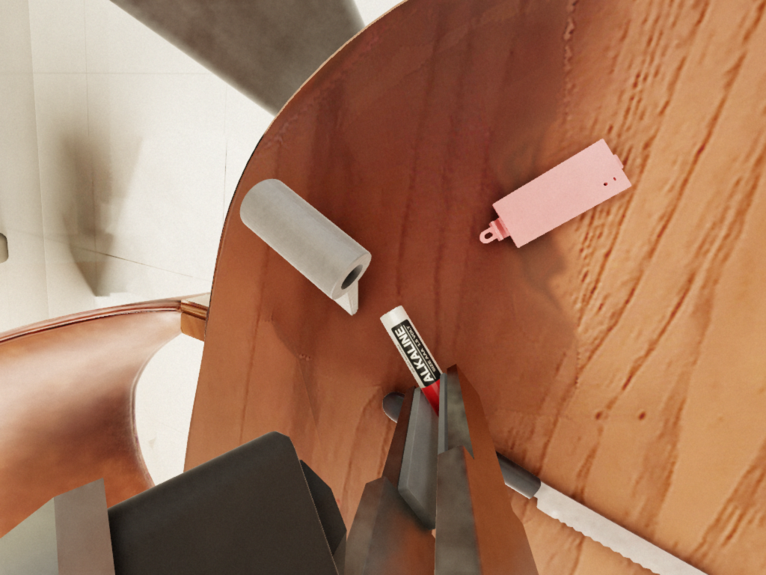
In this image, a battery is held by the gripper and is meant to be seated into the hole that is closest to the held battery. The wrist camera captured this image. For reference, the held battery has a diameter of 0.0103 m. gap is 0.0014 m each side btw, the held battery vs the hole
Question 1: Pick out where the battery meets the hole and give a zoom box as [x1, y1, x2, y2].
[330, 230, 500, 400]
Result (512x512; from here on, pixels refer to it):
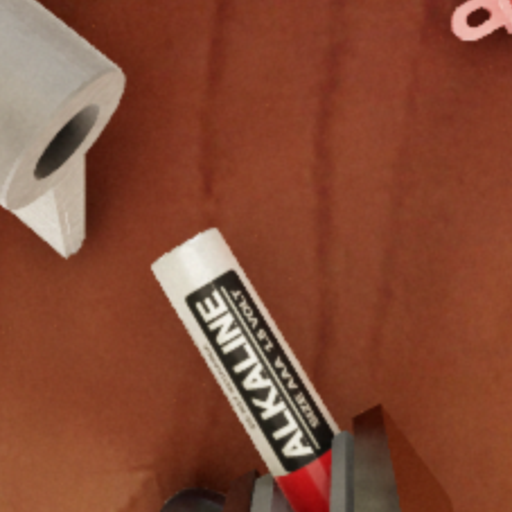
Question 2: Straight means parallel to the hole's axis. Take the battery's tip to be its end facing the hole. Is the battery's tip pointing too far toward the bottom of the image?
No
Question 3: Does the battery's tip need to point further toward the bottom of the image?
Yes
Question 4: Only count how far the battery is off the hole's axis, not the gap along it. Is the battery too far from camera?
Yes
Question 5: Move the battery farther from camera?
No
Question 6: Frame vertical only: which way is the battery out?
Toward the bottom
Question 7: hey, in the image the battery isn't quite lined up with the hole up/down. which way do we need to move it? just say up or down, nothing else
up
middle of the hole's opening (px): (67, 142)
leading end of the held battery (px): (182, 245)
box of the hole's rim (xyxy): [34, 103, 99, 179]
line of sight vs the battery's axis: 86 degrees
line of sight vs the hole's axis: 75 degrees
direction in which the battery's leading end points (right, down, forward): [-0.51, -0.85, 0.15]
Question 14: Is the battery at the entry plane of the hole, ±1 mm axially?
no
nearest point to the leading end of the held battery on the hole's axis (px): (185, 239)
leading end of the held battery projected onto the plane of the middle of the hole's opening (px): (67, 149)
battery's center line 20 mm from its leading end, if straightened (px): (300, 343)
